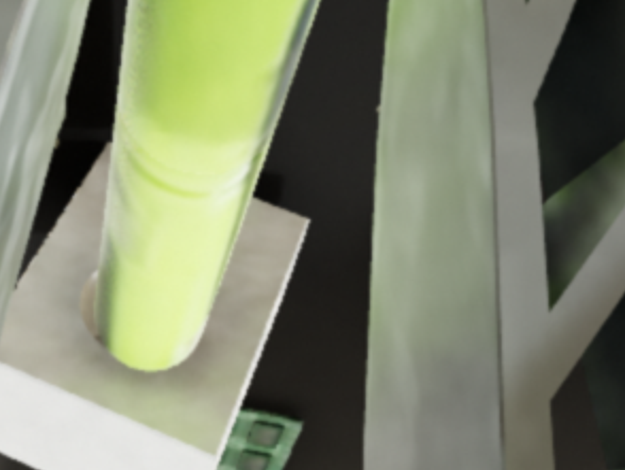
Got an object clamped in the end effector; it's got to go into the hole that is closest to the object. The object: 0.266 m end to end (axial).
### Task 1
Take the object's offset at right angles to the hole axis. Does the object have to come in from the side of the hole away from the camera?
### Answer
No
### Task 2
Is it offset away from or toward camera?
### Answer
Toward
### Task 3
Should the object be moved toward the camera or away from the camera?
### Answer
away from the camera
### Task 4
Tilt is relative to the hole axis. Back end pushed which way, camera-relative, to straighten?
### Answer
Away from the camera.
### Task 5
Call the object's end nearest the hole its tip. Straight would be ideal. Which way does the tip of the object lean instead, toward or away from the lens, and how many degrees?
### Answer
Away from the lens, 15.3°
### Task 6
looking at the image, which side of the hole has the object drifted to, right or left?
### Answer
right
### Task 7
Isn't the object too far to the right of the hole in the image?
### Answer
Yes
